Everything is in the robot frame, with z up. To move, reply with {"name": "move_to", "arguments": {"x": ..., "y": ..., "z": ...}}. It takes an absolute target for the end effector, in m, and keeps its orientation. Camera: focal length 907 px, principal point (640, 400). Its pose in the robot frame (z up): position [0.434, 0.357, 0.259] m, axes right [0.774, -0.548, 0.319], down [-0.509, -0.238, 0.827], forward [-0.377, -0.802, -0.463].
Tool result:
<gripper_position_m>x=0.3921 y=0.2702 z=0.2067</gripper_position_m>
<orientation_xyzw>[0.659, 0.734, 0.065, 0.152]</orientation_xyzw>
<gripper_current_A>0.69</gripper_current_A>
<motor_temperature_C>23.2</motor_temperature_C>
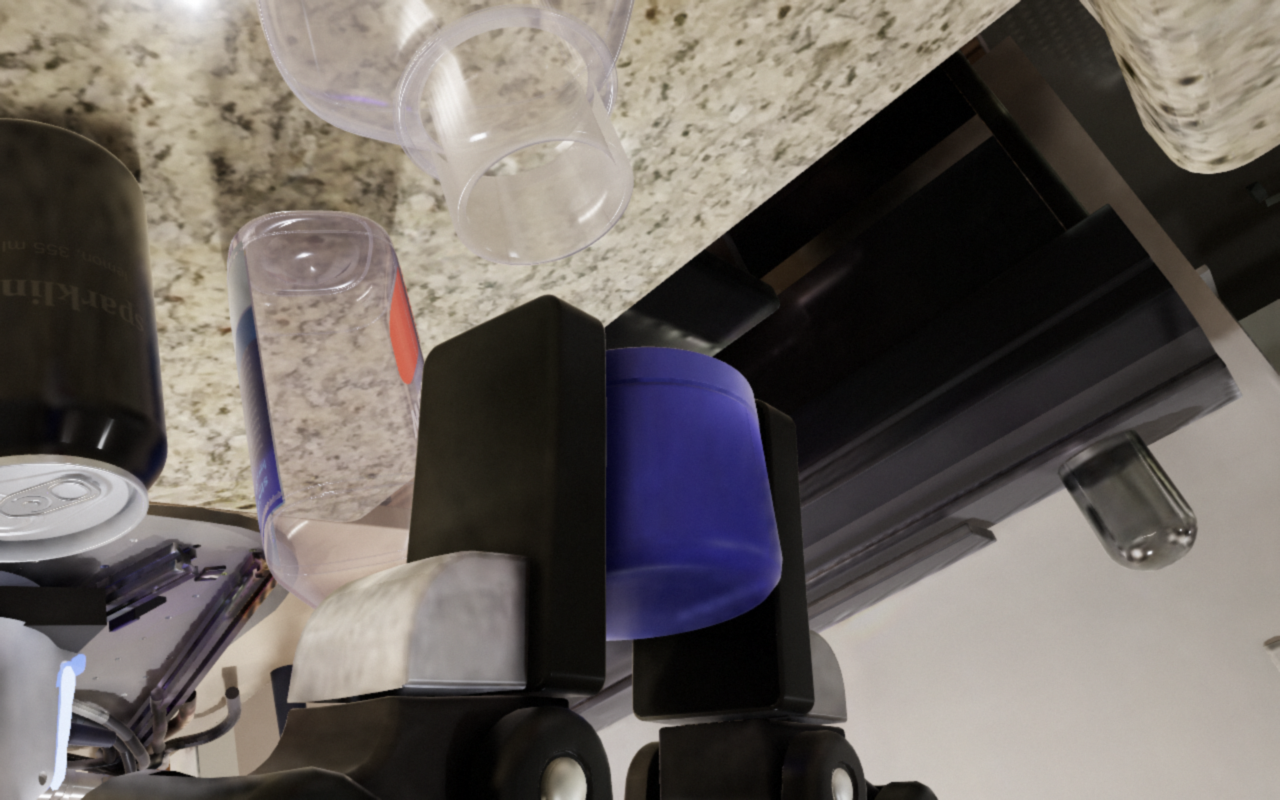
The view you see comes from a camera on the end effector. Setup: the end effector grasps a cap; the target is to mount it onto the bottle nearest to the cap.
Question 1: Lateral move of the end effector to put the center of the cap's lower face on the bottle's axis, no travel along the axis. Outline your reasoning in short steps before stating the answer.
Now at x=0.3921 y=0.2702 z=0.2067
Move by x=0.0005 y=0.0015 z=0.0000
x: 0.3921 + 0.0005 = 0.3926
y: 0.2702 + 0.0015 = 0.2717
z: 0.2067 + 0.0000 = 0.2067
Answer: {"name": "move_to", "arguments": {"x": 0.3926, "y": 0.2717, "z": 0.2067}}

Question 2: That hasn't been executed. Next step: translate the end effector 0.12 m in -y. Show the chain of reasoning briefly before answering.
Now at x=0.3921 y=0.2702 z=0.2067
Move by x=0.0000 y=-0.1200 z=0.0000
x: 0.3921 + 0.0000 = 0.3921
y: 0.2702 - 0.1200 = 0.1502
z: 0.2067 + 0.0000 = 0.2067
Answer: {"name": "move_to", "arguments": {"x": 0.3921, "y": 0.1502, "z": 0.2067}}
